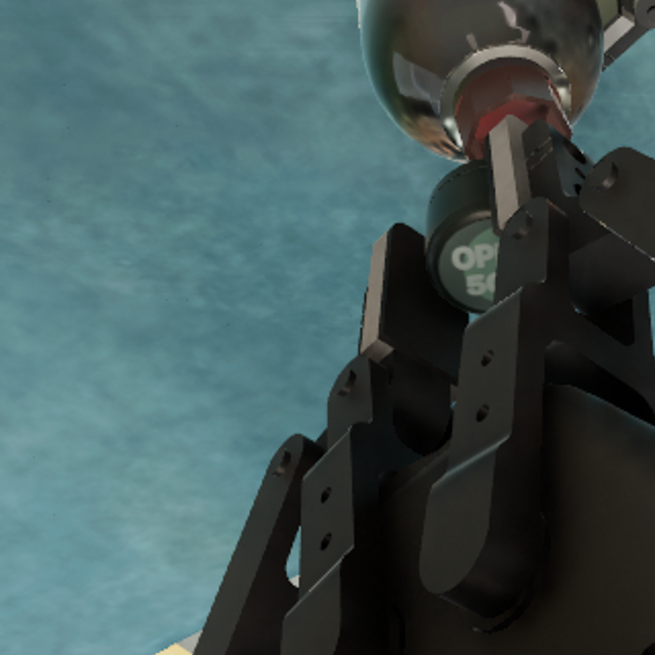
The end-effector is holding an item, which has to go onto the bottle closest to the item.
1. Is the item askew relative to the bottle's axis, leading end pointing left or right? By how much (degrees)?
Right, 6 degrees

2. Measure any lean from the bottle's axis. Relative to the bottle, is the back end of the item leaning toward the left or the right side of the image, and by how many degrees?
Toward the left side, 6 degrees

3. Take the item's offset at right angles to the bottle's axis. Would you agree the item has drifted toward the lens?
No

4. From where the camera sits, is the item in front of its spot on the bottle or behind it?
behind
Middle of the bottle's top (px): (518,142)
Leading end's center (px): (493,213)
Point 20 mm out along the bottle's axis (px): (535,191)
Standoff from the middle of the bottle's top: 7.9 mm
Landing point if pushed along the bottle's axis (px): (488,193)
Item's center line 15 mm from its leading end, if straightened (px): (504,254)
